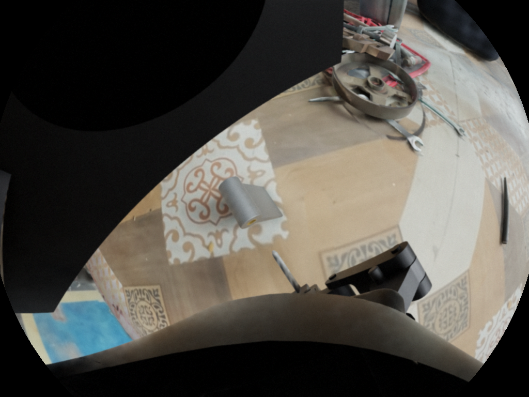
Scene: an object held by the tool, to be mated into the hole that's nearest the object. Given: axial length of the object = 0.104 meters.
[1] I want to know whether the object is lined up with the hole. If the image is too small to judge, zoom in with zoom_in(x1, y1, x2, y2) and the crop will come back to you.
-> zoom_in(200, 190, 300, 290)
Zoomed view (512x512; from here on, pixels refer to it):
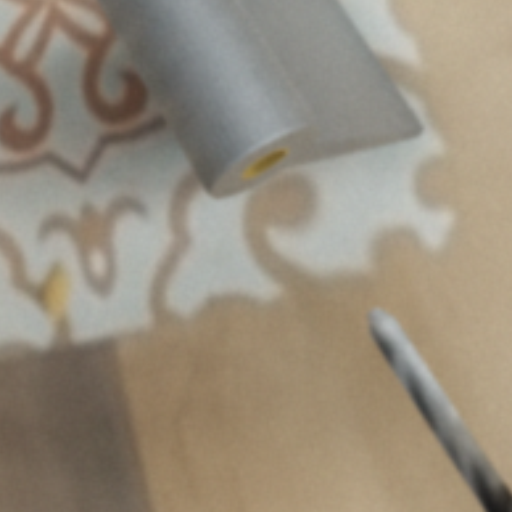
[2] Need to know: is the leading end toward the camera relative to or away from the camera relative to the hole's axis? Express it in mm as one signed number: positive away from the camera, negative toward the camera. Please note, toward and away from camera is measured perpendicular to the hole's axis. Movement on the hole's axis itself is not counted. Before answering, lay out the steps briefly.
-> Leading end at (372, 310), hole at (265, 163)
Gap along the axis ≈ 32.7 mm
Pushed straight in, it lands at (275, 156)
Its miss has a component of 0.7 px toward the camera
Scale that way ≈ 1.36 px/mm
Offset = 0.7 / 1.36 = 0.5 mm
=> -0.5
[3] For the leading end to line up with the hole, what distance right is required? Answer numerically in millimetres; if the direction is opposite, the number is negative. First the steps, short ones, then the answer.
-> Leading end at (372, 310), hole at (265, 163)
Gap along the axis ≈ 32.7 mm
Pushed straight in, it lands at (275, 156)
Its miss has a component of 12.3 px right
Scale that way ≈ 5.52 px/mm
Offset = 12.3 / 5.52 = 2.2 mm
=> -2.2
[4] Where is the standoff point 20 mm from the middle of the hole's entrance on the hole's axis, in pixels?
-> (323, 257)
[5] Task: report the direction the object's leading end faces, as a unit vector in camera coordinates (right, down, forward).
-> [-0.52, -0.76, 0.39]
